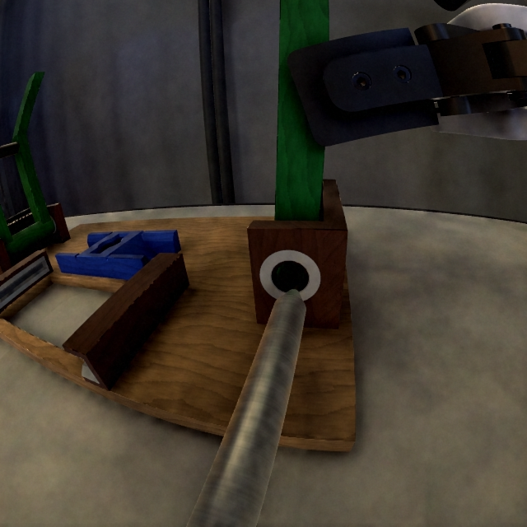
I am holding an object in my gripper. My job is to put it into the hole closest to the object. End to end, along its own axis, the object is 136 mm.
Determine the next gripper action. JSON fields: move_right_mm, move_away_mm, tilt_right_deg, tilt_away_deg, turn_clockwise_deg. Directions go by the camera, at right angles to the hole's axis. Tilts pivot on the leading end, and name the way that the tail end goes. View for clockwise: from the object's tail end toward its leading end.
{"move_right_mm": -2.3, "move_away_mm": 1.9, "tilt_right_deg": 2, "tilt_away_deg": 3, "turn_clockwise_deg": 0}
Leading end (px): (293, 293)
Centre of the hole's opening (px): (289, 277)
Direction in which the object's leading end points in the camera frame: [0.23, -0.42, 0.88]
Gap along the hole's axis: 11 mm
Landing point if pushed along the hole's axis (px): (297, 274)
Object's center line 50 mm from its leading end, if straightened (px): (257, 458)
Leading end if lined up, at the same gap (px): (285, 297)
